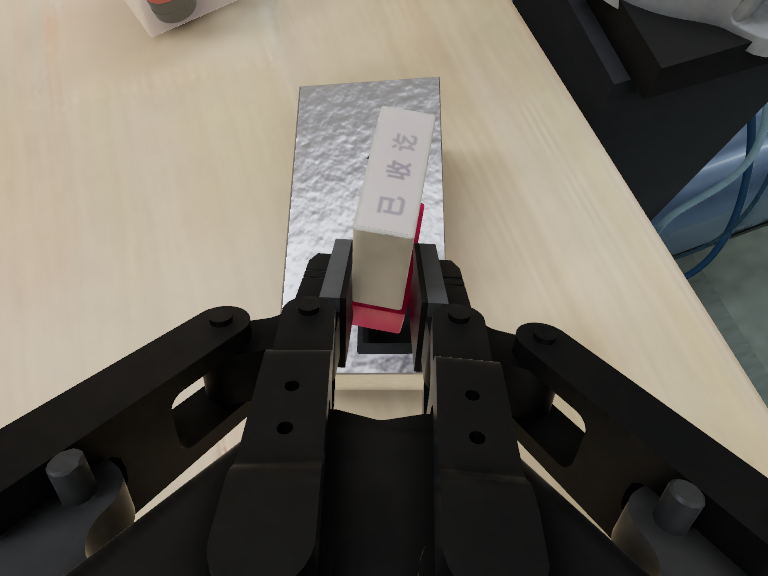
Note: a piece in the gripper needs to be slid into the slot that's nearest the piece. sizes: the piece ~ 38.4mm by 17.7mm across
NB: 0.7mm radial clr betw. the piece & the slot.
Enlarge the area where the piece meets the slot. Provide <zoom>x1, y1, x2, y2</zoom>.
<zoom>220, 90, 510, 380</zoom>
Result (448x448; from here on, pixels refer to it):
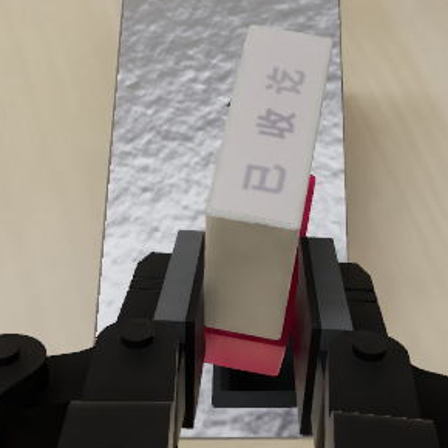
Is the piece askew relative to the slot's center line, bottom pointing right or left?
left
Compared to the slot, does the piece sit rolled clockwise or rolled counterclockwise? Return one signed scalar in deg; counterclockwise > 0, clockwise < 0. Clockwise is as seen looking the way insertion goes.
-10
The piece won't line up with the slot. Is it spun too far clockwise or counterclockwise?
It's spun 10° too far clockwise.
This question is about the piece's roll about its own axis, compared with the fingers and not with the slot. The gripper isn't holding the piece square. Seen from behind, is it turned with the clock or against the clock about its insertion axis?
It's turned with the clock.
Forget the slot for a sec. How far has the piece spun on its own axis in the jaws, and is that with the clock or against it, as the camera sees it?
8 degrees with the clock
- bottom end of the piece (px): (254, 289)
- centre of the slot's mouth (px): (259, 312)
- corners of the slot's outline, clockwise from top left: (223, 240), (297, 237), (299, 390), (219, 391)
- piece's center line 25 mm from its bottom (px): (259, 242)
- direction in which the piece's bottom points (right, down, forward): [-0.04, 0.35, 0.94]
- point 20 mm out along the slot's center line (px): (251, 285)
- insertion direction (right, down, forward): [0.11, 0.31, 0.94]
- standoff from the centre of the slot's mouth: 16.7 mm
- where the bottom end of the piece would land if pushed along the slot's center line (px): (261, 312)
